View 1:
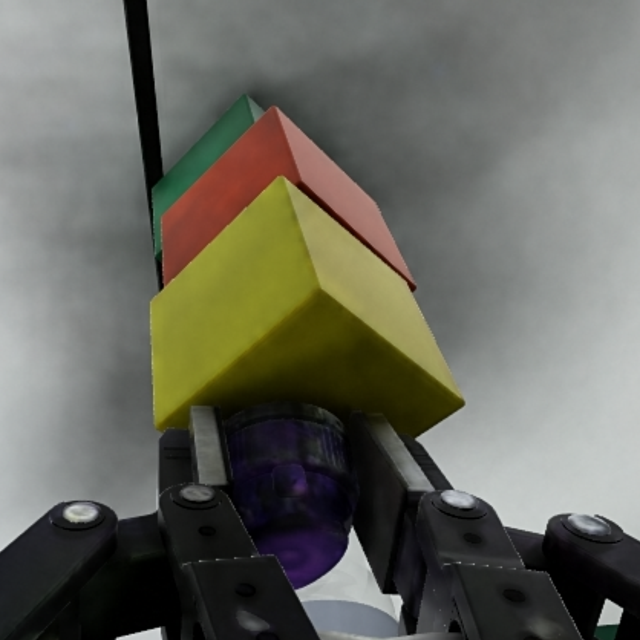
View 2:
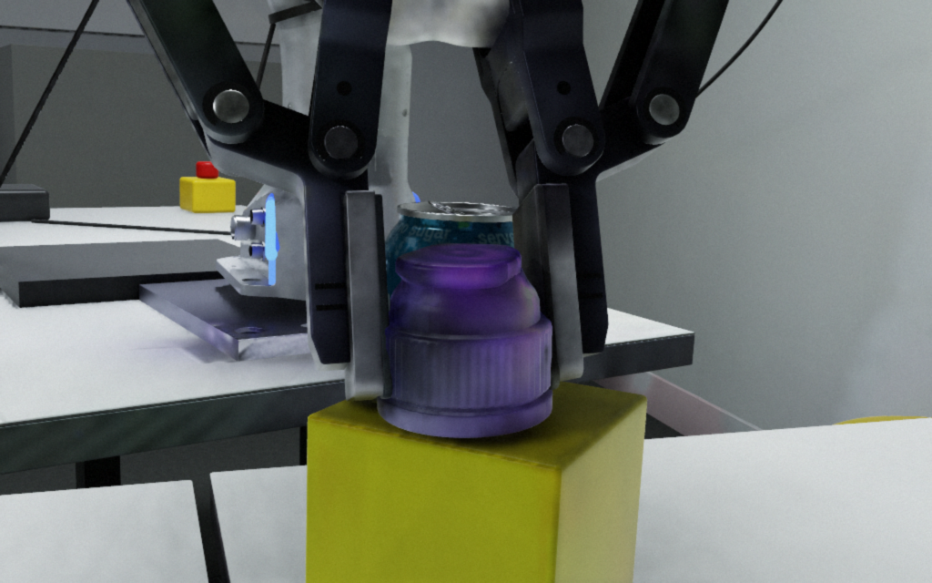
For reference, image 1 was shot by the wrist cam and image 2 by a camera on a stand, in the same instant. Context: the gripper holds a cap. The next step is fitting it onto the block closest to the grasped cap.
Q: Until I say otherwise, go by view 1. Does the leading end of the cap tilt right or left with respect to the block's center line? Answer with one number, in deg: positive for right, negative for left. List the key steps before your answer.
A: Leading end at (278, 449)
20 mm back along its center line: (287, 522)
If it were straight, that would be at (293, 520)
The difference has a component of 5.4 px left
At about 4.86 px/mm, that's 5.4 / 4.86 = 1.1 mm
Its rear end leans asin(1.1 / 20) = 3° that way, so its leading end points right
Final answer: 3
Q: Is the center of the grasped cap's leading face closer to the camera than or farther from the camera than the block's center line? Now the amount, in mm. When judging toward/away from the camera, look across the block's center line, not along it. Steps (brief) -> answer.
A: View 1: leading end at (278, 449), block at (309, 418)
View 2: leading end at (464, 407), block at (487, 403)
Let g be the gap along the axis, d the offset away from view 1's camera, and s the offset to the right in view 1
s ≈ -8.4 mm
In view 1 it looks 5.3 mm out along the axis: 0.72 g + 0.69 d + 0.02 s = 5.3
In view 2 it looks -0.8 mm out along the axis: 0.96 g - 0.25 d + 0.15 s = -0.8
Solving: g = 2.0 mm, d = 5.8 mm
Final answer: farther, 5.8 mm
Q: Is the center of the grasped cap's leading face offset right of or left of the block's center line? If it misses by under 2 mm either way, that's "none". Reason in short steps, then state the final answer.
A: Leading end at (278, 449), block at (309, 418)
Gap along the axis ≈ 2.0 mm
Pushed straight on, it lands at (277, 443)
Its miss has a component of 37.6 px left
Scale that way ≈ 4.48 px/mm
Offset = 37.6 / 4.48 = 8.4 mm
Final answer: left
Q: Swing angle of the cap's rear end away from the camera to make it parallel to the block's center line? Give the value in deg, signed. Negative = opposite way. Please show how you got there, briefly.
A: Leading end at (278, 449)
20 mm back along its center line: (287, 522)
If it were straight, that would be at (293, 520)
The difference has a component of 0.7 px farther from the camera
At about 2.95 px/mm, that's 0.7 / 2.95 = 0.2 mm
Its rear end leans asin(0.2 / 20) = 1° that way, so its leading end points closer to the camera
Final answer: -1
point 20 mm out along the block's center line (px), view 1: (327, 487)
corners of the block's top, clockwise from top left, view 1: (152, 430), (319, 287), (469, 405), (302, 516)
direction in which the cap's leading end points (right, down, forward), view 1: [0.01, -0.69, 0.73]
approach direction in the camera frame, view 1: [-0.04, -0.67, 0.74]
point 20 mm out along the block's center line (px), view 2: (492, 302)
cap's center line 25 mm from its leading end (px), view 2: (464, 273)
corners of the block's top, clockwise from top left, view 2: (304, 413), (436, 358), (649, 395), (560, 469)
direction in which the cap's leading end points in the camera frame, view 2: [0.00, 0.98, 0.22]
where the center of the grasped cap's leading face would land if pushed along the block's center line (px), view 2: (464, 417)
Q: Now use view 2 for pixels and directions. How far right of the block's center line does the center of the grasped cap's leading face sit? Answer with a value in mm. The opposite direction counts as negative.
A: -4.2
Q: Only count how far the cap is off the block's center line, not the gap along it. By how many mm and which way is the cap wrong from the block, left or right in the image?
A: 4.2 mm left
